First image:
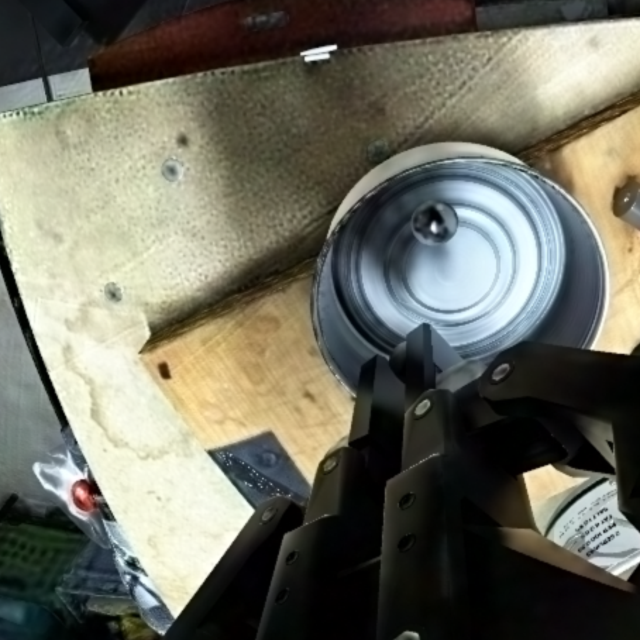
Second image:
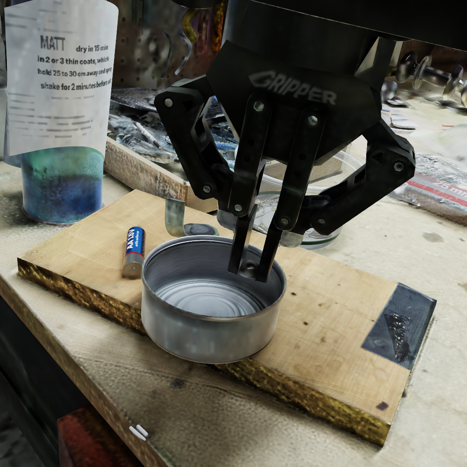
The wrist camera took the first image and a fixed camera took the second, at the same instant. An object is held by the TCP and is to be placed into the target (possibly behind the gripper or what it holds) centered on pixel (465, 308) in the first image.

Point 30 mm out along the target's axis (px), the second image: (220, 228)
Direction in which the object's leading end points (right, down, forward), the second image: [-0.19, 0.83, 0.52]
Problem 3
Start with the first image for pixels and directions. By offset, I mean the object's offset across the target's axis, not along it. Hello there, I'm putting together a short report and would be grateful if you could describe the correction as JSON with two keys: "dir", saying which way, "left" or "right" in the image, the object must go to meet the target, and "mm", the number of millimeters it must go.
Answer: {"dir": "right", "mm": 17.2}
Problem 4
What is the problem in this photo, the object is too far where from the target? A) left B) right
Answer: A
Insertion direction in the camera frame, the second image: [-0.13, 0.87, 0.48]
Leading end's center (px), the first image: (414, 361)
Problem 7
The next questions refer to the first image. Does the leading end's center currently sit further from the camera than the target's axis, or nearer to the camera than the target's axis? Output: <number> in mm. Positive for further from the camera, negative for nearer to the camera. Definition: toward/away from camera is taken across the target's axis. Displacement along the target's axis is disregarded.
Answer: 9.5
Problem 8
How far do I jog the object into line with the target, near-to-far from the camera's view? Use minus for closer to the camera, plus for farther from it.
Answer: -9.5 mm
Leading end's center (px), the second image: (248, 271)
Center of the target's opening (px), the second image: (214, 272)
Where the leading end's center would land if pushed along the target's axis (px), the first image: (413, 351)
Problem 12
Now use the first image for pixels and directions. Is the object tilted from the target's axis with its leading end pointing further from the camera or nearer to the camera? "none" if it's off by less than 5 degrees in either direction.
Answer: none
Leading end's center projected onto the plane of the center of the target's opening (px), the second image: (247, 279)
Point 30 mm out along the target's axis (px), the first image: (485, 362)
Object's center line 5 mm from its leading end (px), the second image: (250, 264)
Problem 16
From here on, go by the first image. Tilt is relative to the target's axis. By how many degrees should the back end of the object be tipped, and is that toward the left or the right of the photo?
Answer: 5°, toward the right.
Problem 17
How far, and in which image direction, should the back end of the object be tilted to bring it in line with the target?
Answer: 5° to the right
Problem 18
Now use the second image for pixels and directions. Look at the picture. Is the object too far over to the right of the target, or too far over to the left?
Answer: right
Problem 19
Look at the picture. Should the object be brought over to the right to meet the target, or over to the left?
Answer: left
